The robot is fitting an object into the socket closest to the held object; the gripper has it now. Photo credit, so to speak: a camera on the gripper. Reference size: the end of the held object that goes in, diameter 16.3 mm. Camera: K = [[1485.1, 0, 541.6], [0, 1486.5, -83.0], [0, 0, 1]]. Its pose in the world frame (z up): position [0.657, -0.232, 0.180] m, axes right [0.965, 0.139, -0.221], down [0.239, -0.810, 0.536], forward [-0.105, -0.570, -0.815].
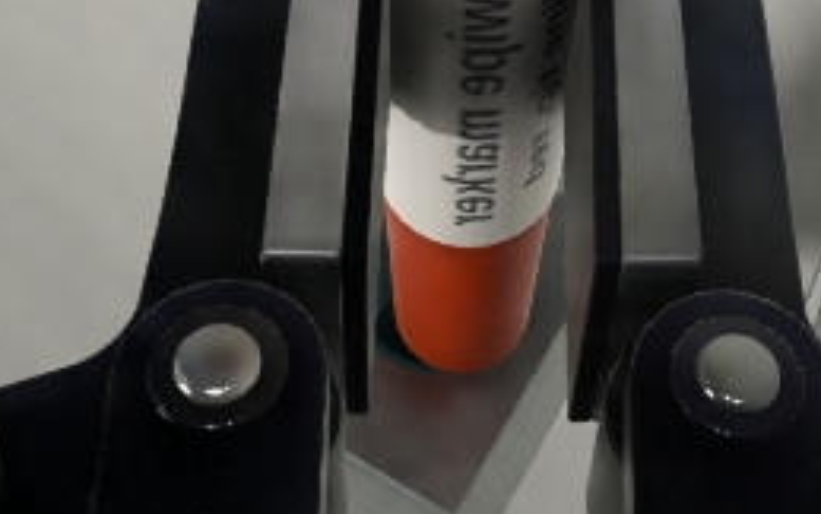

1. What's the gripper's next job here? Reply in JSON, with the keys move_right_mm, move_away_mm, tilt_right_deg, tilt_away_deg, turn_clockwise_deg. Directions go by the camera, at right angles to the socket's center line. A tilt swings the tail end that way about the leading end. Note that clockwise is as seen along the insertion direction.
{"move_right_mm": -2.8, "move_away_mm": 3.3, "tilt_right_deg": 0, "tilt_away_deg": 0, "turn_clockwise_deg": 0}
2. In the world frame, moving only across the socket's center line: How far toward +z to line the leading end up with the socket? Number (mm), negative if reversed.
-2.4
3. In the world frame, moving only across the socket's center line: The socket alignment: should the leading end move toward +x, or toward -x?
-x
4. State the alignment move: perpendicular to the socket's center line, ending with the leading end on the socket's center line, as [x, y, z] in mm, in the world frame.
[-3.6, 0.8, -2.4]
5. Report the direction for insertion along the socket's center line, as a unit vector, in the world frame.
[0.00, -0.95, -0.31]
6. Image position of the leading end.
[462, 309]
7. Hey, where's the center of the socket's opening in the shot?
[439, 287]
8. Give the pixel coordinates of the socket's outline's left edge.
[359, 285]
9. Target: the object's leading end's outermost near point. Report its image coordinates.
[459, 375]
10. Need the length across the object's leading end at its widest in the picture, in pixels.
133 px
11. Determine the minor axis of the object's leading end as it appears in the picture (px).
126 px
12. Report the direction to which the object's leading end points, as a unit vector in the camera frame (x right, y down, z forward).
[-0.06, 0.61, 0.79]
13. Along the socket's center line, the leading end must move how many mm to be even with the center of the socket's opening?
1.6 mm
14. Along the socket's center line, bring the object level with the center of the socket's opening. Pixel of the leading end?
[461, 315]
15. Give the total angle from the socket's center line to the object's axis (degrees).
0.2°
